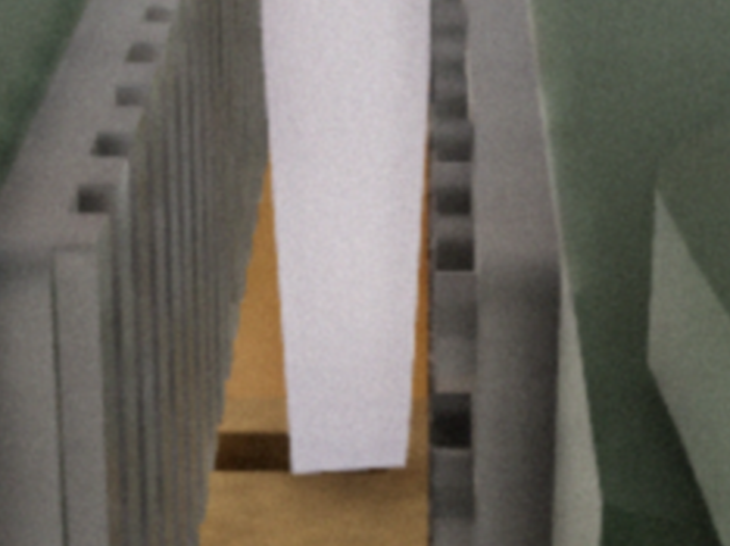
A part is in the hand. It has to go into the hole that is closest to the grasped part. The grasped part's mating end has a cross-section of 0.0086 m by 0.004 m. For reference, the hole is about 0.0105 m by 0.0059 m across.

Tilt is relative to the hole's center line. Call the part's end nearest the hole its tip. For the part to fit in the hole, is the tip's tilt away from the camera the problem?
Yes

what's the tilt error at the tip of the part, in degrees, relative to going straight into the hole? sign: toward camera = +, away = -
-4°

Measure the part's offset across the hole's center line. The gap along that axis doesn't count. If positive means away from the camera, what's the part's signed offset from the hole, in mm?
-2.2 mm

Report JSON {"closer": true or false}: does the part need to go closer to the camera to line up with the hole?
{"closer": false}

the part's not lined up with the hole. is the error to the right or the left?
to the right
